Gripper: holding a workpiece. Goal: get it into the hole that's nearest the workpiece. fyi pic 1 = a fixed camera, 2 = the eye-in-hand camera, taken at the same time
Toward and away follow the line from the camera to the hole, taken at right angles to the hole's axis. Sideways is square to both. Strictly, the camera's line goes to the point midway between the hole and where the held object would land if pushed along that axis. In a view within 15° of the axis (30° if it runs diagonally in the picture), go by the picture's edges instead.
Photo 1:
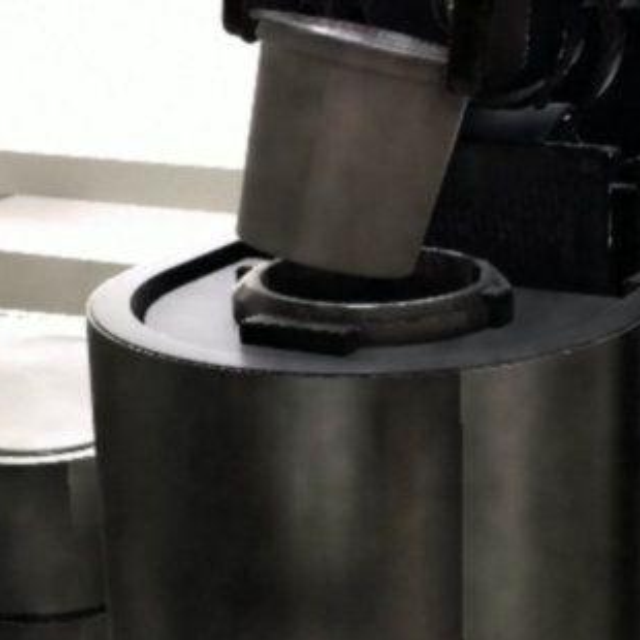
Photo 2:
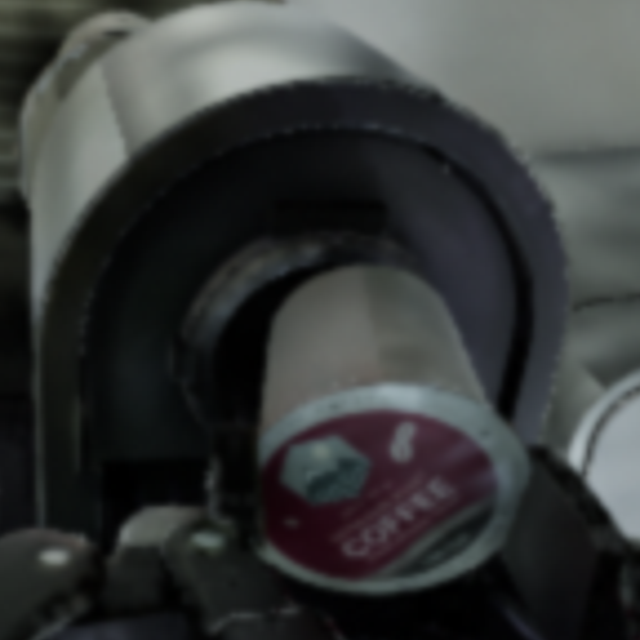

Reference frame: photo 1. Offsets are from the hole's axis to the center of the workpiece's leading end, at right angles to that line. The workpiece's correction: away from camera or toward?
Away from the camera.
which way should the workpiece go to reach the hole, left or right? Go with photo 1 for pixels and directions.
right
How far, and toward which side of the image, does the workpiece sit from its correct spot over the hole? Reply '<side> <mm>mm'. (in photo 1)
left 10mm
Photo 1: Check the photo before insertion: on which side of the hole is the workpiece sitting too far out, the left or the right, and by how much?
The left, 10 mm
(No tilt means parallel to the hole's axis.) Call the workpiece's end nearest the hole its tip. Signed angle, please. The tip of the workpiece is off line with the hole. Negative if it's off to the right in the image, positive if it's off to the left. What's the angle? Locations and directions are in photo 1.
14°
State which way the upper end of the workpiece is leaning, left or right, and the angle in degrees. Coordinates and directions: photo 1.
Right, 14 degrees
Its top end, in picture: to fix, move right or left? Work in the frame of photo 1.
left
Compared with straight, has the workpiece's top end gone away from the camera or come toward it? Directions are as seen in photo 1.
Away
